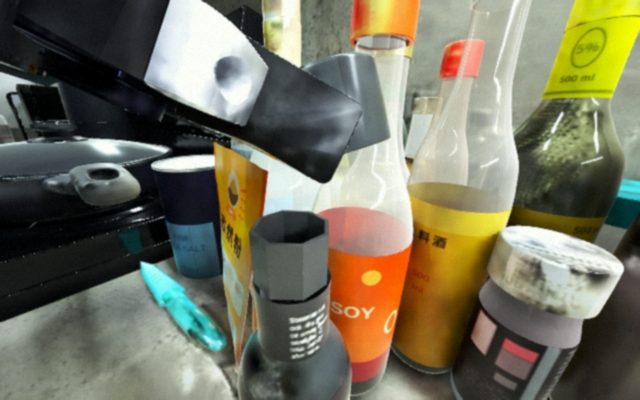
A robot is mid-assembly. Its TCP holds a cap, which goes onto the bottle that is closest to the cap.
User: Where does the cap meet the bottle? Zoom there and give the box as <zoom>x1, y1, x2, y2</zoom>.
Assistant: <zoom>210, 40, 460, 290</zoom>
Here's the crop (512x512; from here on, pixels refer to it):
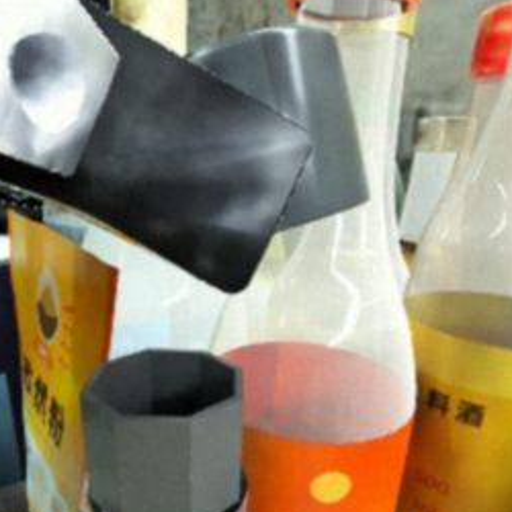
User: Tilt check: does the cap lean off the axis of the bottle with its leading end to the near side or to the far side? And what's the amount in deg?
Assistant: Near side, 8 deg
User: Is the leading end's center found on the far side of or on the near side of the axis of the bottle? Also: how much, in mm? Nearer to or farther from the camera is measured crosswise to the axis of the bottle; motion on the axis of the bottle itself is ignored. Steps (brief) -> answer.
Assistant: Leading end at (268, 230), bottle at (165, 379)
Gap along the axis ≈ 24.9 mm
Pushed straight on, it lands at (261, 365)
Its miss has a component of 15.3 px to the far side
Scale that way ≈ 2.48 px/mm
Offset = 15.3 / 2.48 = 6.2 mm
Answer: Far side, 6.2 mm
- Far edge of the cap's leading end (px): (262, 228)
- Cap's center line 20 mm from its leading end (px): (236, 104)
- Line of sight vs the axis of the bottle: 63 deg
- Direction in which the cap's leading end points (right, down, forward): [0.27, 0.94, 0.22]
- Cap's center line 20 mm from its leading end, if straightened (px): (275, 96)
